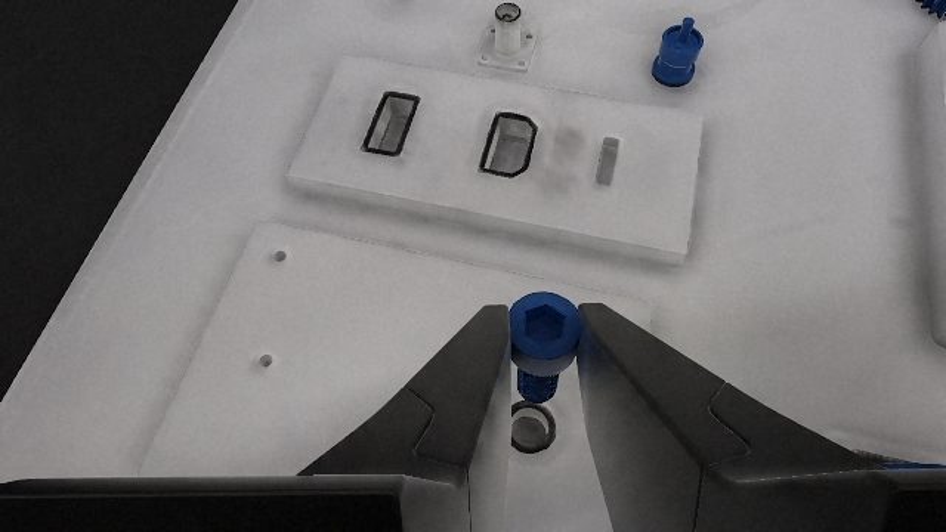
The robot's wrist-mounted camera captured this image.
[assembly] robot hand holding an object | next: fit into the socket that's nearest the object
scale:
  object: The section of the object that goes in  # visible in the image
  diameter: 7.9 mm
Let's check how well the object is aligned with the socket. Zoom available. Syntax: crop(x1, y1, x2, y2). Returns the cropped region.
crop(460, 280, 630, 450)
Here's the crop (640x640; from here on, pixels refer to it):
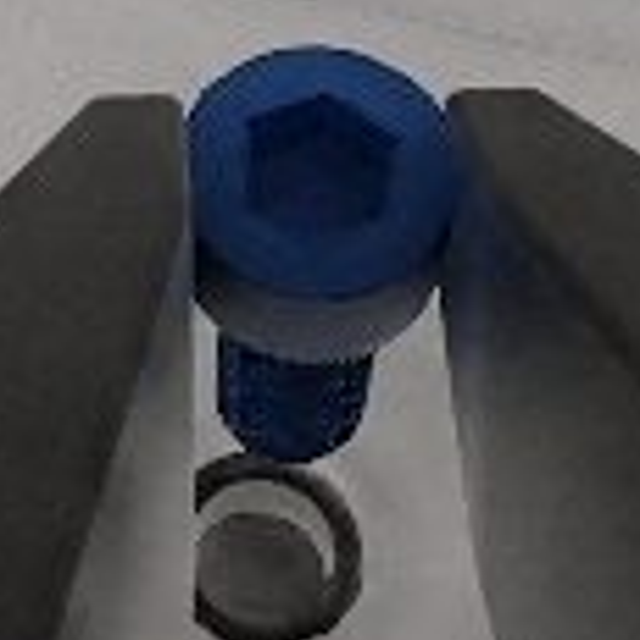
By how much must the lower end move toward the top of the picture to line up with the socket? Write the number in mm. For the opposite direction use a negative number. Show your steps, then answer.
Lower end at (290, 395), socket at (260, 550)
Gap along the axis ≈ 28.1 mm
Pushed straight in, it lands at (267, 524)
Its miss has a component of 25.2 px toward the top of the picture
Scale that way ≈ 15.76 px/mm
Offset = 25.2 / 15.76 = 1.6 mm
Answer: -1.6
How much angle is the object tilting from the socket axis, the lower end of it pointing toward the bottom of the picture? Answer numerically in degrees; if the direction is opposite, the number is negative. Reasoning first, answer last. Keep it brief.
Lower end at (290, 395)
20 mm back along its center line: (308, 239)
If it were straight, that would be at (313, 267)
The difference has a component of 27.5 px toward the top of the picture
At about 20.55 px/mm, that's 27.5 / 20.55 = 1.3 mm
Its rear end leans asin(1.3 / 20) = 4° that way, so its lower end points toward the bottom of the picture
Answer: 4
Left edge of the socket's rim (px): (186, 550)
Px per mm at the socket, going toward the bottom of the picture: 15.8
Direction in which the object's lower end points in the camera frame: [0.04, 0.52, 0.86]
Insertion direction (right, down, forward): [0.04, 0.46, 0.89]
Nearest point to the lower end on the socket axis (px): (282, 424)
